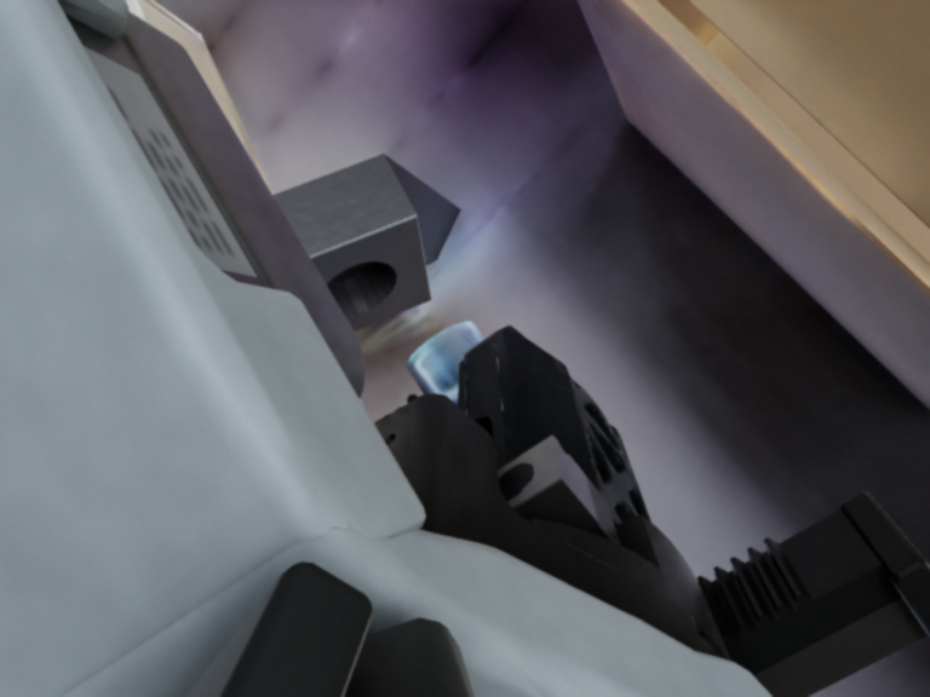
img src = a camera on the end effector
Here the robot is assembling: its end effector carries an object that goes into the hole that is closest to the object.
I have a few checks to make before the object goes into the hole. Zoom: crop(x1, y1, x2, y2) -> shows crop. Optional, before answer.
crop(260, 150, 520, 410)
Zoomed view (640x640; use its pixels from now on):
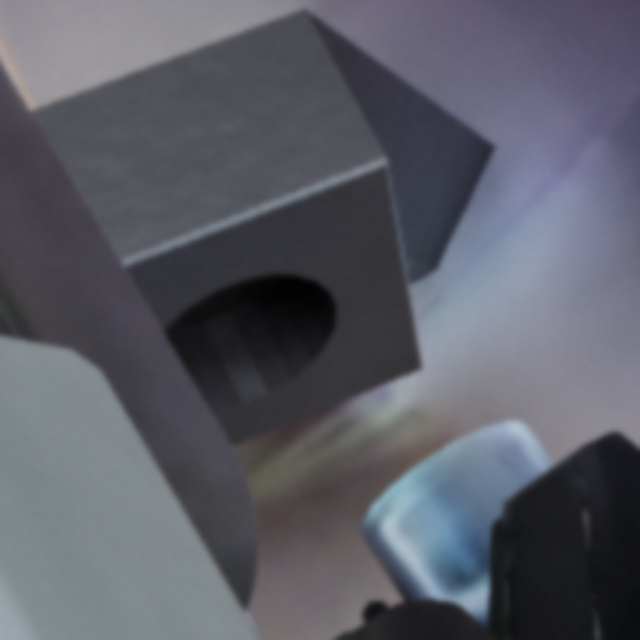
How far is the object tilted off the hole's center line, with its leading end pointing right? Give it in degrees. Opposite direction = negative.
-8
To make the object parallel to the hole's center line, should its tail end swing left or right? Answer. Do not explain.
Left
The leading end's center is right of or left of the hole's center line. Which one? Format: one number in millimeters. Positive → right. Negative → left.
10.7
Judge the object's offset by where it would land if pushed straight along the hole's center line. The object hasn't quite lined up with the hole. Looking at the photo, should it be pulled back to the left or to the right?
It should be pulled back to the left.
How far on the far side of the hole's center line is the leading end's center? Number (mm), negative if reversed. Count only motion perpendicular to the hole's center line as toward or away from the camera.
-5.0
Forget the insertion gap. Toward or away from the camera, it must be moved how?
Away from the camera
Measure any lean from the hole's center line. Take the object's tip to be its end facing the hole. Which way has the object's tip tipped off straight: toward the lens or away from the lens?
Toward the lens, by 11°.
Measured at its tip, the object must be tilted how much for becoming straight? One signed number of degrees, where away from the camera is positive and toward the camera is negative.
+11°
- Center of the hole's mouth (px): [243, 344]
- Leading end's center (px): [443, 481]
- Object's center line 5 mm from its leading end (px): [475, 526]
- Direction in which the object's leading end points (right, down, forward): [-0.56, -0.78, 0.28]
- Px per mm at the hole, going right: 10.6
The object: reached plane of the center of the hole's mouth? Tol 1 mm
No
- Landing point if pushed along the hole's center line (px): [332, 267]
